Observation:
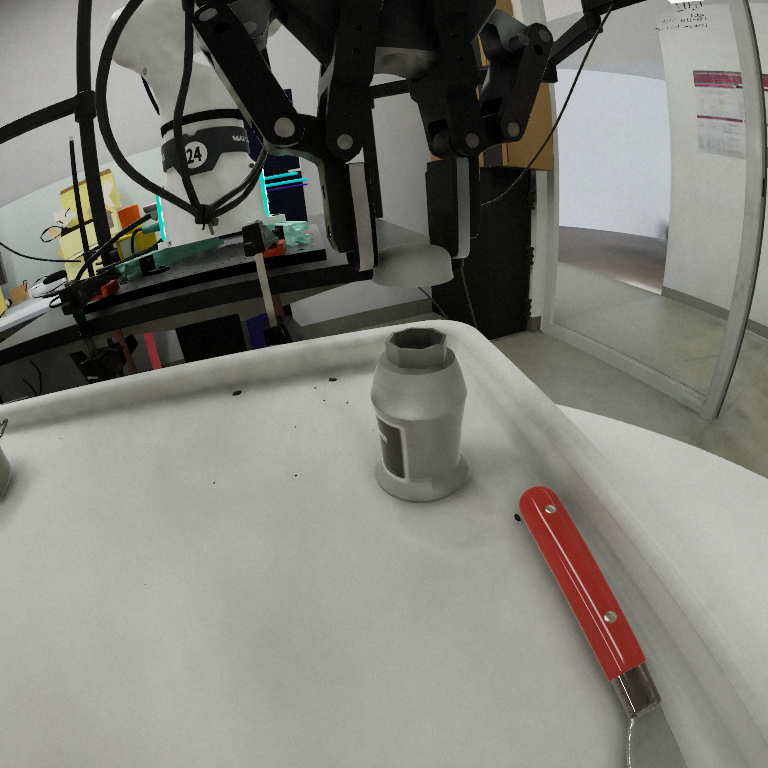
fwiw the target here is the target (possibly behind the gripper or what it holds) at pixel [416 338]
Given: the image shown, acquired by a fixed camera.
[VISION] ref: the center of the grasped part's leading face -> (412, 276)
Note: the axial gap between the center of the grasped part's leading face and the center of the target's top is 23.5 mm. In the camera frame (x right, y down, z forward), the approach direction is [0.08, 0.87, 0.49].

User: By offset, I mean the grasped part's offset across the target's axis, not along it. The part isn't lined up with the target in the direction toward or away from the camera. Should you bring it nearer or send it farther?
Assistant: Nearer

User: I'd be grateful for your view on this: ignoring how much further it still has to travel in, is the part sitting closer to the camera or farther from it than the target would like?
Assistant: farther

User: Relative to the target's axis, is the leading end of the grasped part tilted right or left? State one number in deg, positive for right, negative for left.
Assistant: -1

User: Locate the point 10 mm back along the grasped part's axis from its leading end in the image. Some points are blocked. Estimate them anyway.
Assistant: (411, 250)

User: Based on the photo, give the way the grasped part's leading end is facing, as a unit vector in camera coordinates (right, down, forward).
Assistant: [0.07, 0.87, 0.50]

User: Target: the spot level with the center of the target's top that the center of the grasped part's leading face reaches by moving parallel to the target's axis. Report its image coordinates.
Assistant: (416, 335)

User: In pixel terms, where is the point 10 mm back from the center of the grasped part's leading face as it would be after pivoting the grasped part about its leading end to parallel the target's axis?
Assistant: (411, 250)
